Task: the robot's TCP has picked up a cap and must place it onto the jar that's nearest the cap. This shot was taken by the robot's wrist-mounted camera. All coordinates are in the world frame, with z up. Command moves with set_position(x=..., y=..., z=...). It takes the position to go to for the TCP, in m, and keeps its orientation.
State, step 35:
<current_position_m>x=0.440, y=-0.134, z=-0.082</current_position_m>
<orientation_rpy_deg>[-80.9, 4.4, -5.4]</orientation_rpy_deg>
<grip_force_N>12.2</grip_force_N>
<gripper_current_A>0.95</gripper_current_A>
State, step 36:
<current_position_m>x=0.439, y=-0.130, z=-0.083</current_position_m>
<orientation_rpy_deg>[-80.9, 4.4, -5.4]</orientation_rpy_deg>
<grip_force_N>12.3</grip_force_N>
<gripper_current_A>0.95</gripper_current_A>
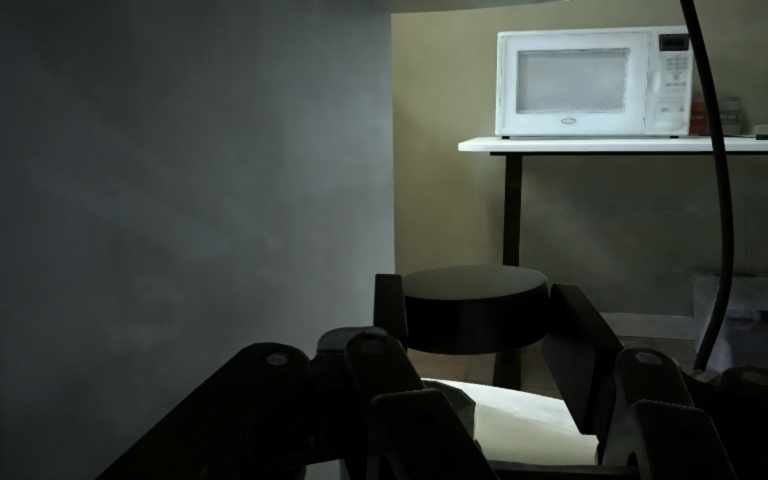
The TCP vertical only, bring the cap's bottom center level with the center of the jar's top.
set_position(x=0.439, y=-0.130, z=-0.106)
